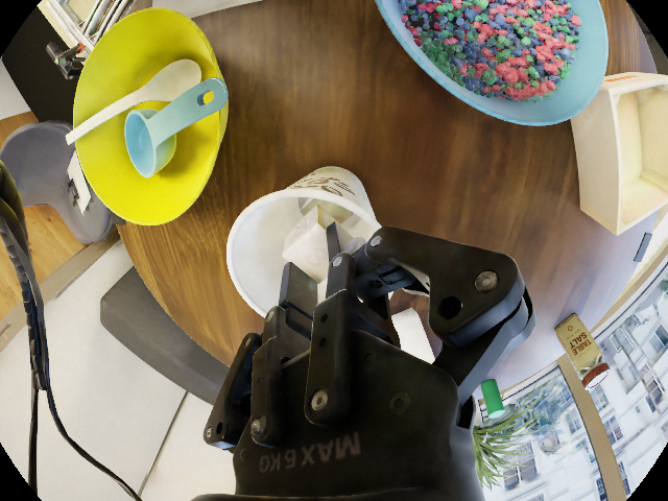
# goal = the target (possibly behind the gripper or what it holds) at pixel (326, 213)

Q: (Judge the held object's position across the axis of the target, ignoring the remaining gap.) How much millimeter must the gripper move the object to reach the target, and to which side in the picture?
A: 1.5 mm to the right
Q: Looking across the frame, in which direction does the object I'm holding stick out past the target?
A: To the left.
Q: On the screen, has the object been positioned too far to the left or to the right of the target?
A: It has been positioned too far to the left.
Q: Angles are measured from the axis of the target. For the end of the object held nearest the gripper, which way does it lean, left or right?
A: right
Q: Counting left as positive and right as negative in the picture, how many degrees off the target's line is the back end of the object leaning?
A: -9.2°
